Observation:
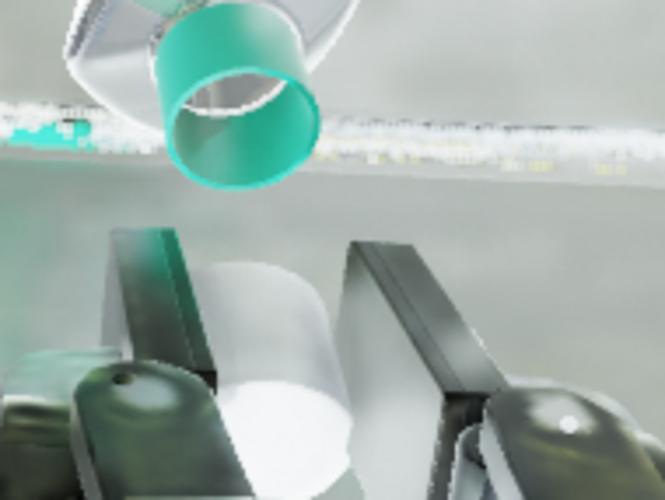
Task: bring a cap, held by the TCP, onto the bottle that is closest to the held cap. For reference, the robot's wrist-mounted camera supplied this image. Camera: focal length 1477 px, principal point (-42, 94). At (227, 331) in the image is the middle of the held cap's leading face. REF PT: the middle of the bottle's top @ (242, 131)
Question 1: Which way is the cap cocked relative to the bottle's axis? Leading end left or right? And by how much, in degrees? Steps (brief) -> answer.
Leading end at (227, 331)
10 mm back along its center line: (240, 395)
If it were straight, that would be at (239, 394)
The difference has a component of 1.2 px right
At about 8.9 px/mm, that's 1.2 / 8.9 = 0.1 mm
Its rear end leans asin(0.1 / 10) = 1° that way, so its leading end points left
Answer: left, 1°
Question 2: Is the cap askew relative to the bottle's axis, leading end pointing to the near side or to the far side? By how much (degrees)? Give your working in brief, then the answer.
If it were straight, the cap would be seen about 46° from end-on
It's seen about 48° from end-on
Its rear end leans 48 - 46 = 2° to the far side, so its leading end points to the near side
Answer: near side, 2°
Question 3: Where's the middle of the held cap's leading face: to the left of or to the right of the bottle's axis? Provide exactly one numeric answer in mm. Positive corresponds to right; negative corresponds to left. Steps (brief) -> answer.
Leading end at (227, 331), bottle at (242, 131)
Gap along the axis ≈ 27.2 mm
Pushed straight on, it lands at (200, 185)
Its miss has a component of 52.5 px left
Scale that way ≈ 7.67 px/mm
Offset = 52.5 / 7.67 = 6.8 mm
Answer: -6.8
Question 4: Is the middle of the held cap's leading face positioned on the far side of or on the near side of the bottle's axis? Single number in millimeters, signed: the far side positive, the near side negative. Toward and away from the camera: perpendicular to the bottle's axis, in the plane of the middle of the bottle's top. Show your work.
Leading end at (227, 331), bottle at (242, 131)
Gap along the axis ≈ 27.2 mm
Pushed straight on, it lands at (200, 185)
Its miss has a component of 45.6 px to the far side
Scale that way ≈ 5.88 px/mm
Offset = 45.6 / 5.88 = 7.8 mm
Answer: 7.8
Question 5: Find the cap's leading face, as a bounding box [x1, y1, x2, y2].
[130, 260, 326, 396]
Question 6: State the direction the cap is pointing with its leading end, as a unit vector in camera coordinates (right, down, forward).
[-0.01, -0.61, 0.79]
